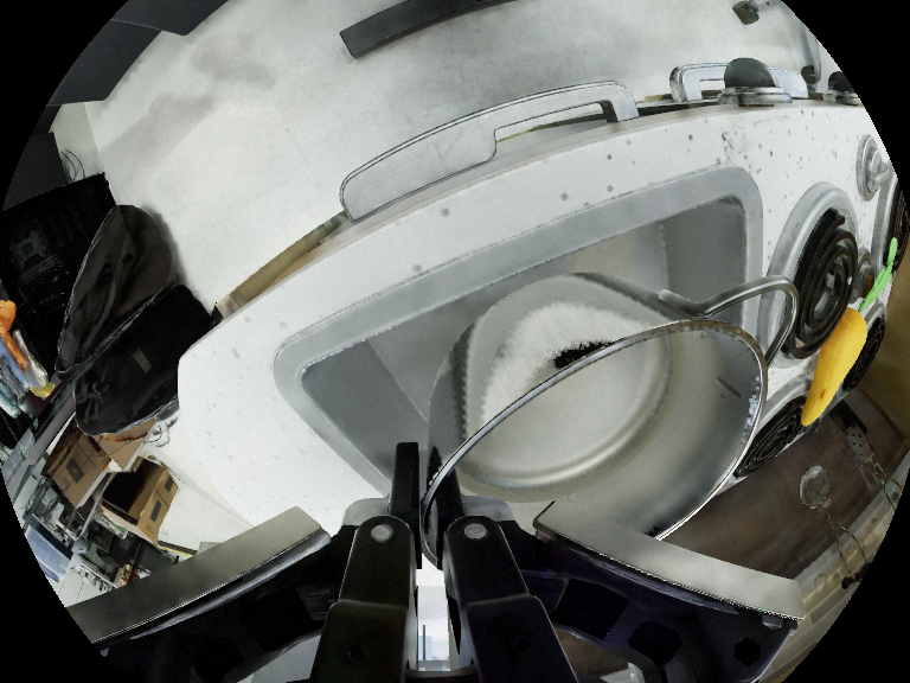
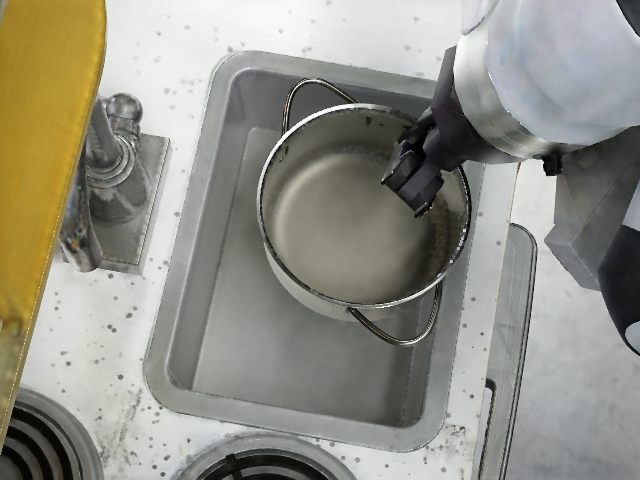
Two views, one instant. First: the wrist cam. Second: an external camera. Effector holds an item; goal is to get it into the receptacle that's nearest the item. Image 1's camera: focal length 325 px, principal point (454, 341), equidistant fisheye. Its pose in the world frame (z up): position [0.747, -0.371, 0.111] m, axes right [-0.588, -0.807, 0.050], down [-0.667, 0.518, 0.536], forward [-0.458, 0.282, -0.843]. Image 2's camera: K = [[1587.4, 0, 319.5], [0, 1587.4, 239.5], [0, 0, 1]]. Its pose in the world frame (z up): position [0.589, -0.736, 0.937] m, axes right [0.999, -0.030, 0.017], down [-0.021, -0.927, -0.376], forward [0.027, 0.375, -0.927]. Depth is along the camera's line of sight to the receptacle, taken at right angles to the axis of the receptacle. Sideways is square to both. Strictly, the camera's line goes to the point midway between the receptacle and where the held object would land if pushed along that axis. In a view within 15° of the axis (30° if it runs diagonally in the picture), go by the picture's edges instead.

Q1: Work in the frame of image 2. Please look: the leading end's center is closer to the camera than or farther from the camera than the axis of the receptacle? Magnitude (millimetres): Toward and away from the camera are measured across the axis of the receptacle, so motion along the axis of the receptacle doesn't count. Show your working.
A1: Image 2: leading end at (355, 234), receptacle at (323, 239)
Image 1: leading end at (559, 395), receptacle at (572, 409)
Let g be the gap along the axis, d the offset away from image 2's camera, and s the offset to the right in image 2
s ≈ 20.1 mm
In image 2 it looks 4.5 mm out along the axis: 0.38 g + 0.93 d - 0.02 s = 4.5
In image 1 it looks -8.0 mm out along the axis: 0.76 g - 0.64 s = -8.0
Solving: g = 6.4 mm, d = 2.7 mm
=> Farther, 2.7 mm
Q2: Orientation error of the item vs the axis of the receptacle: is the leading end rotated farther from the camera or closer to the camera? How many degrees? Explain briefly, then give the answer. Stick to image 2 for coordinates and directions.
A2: If it were straight, the item would be seen about 22° from end-on
It's seen about 18° from end-on
Its tail end leans 22 - 18 = 4° closer to the camera, so its leading end points farther from the camera
=> Farther, 4 deg
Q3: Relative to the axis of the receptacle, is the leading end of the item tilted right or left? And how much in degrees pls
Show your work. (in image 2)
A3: Leading end at (355, 234)
50 mm back along its center line: (362, 209)
If it were straight, that would be at (358, 202)
The difference has a component of 4.2 px right
At about 1.66 px/mm, that's 4.2 / 1.66 = 2.5 mm
Its tail end leans asin(2.5 / 50) = 3° that way, so its leading end points left
=> Left, 3 deg
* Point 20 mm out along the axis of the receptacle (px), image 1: (585, 438)
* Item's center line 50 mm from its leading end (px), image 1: (607, 480)
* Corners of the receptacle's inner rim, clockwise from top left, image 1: (288, 375), (744, 190), (724, 414), (439, 524)
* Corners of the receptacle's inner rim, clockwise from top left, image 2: (236, 64), (472, 104), (418, 431), (163, 385)
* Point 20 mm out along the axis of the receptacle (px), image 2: (324, 227)
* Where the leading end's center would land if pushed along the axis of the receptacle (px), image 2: (355, 238)
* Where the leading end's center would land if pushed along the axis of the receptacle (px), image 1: (555, 386)
